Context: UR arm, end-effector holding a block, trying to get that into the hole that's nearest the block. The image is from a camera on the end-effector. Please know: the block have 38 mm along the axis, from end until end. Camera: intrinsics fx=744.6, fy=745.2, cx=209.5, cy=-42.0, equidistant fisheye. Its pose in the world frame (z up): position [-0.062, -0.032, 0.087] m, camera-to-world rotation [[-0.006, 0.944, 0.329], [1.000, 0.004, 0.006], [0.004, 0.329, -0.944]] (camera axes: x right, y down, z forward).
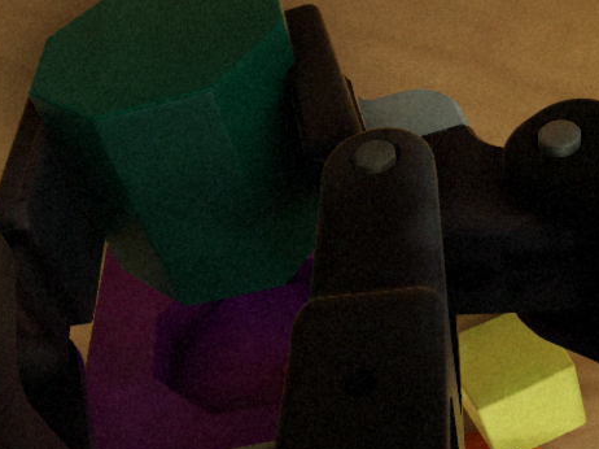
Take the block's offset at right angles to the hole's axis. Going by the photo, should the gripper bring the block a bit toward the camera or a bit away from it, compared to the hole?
A bit toward the camera, 3.9 mm.
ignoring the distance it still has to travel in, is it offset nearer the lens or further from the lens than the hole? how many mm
further from the lens, 3.9 mm
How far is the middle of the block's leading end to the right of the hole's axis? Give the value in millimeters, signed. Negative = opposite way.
3.6
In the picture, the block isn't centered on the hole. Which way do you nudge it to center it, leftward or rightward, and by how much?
Leftward, 3.6 mm
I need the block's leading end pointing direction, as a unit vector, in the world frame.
[0.95, 0.30, -0.08]
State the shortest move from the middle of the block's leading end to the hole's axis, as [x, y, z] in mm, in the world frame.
[0.8, -2.5, 4.7]
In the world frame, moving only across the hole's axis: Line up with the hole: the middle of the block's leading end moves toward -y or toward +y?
-y
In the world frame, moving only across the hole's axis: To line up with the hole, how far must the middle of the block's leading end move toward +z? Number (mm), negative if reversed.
4.7
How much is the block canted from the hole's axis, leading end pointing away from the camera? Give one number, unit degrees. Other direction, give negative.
4
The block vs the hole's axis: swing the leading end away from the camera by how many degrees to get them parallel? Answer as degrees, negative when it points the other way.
-4
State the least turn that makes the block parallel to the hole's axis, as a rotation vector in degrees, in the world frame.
[1, -4, 1]
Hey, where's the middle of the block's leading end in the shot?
[228, 215]
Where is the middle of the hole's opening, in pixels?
[253, 325]
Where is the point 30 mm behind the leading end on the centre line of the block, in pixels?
[172, 74]
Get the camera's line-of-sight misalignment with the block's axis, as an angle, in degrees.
48°
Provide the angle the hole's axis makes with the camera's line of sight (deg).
44°
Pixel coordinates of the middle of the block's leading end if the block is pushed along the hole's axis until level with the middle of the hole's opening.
[265, 304]
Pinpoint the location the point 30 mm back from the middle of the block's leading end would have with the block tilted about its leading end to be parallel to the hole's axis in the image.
[170, 68]
